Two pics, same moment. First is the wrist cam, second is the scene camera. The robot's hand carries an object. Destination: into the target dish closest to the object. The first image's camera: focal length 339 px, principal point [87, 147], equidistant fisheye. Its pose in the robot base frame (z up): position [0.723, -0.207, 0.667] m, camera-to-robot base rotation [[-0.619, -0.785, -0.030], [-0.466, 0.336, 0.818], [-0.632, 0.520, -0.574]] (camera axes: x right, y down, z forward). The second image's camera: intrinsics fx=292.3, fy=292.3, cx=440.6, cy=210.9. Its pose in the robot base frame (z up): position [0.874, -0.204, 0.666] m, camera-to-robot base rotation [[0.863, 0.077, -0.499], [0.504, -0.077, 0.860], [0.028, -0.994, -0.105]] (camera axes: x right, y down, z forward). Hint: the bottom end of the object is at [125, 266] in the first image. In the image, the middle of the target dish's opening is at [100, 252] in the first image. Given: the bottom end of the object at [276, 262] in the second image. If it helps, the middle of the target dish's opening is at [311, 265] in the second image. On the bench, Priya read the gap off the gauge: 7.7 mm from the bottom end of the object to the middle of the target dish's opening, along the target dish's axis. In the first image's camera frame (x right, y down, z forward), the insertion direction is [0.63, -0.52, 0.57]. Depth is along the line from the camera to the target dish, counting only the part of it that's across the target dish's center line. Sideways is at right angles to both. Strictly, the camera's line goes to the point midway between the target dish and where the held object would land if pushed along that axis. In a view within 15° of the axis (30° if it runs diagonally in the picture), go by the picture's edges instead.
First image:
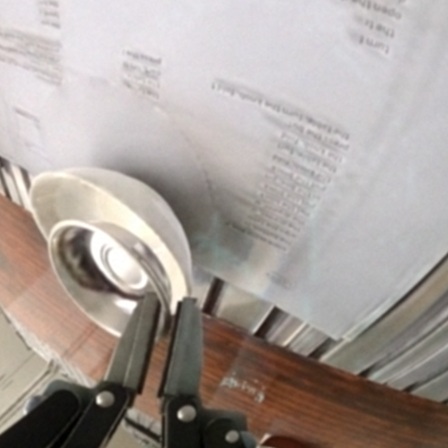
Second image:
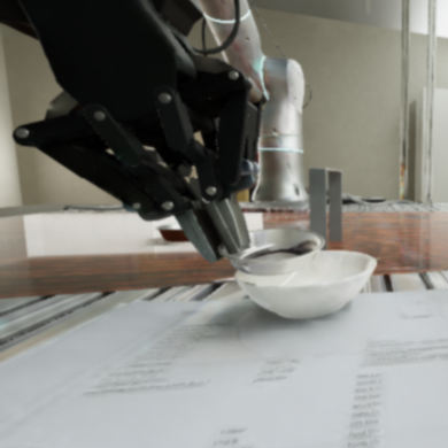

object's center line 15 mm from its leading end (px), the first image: [102, 287]
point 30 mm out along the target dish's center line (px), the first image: [60, 294]
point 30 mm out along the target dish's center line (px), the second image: [311, 228]
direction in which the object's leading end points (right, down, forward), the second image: [-0.12, 0.96, 0.25]
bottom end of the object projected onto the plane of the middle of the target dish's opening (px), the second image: [276, 272]
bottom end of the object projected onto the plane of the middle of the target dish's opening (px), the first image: [136, 254]

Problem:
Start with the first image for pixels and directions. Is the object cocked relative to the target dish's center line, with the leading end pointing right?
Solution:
yes

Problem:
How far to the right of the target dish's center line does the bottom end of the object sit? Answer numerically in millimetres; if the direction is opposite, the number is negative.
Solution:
13.2

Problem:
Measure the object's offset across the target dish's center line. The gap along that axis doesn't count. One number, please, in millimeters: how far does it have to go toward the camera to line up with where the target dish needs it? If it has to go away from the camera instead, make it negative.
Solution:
-22.9 mm

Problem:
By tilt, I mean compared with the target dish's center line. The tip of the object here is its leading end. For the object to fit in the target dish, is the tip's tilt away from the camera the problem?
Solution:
Yes

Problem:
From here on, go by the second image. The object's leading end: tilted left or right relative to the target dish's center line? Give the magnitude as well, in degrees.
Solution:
left, 1°
